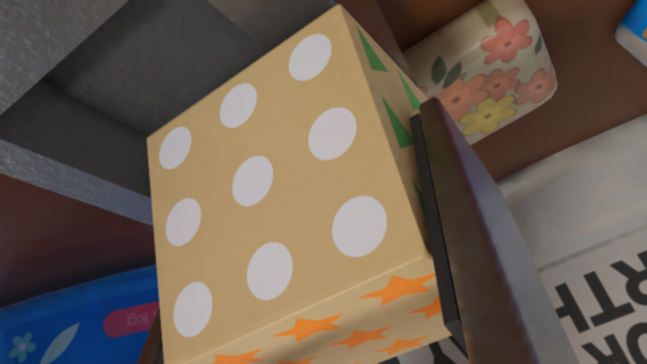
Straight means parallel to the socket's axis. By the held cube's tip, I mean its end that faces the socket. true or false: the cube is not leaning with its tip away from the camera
true

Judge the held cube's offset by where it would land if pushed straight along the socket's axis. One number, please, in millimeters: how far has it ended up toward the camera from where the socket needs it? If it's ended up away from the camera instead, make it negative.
-4.6 mm

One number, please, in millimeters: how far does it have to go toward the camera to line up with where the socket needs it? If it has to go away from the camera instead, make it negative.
+4.6 mm

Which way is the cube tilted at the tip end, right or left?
Right

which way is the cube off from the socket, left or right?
right
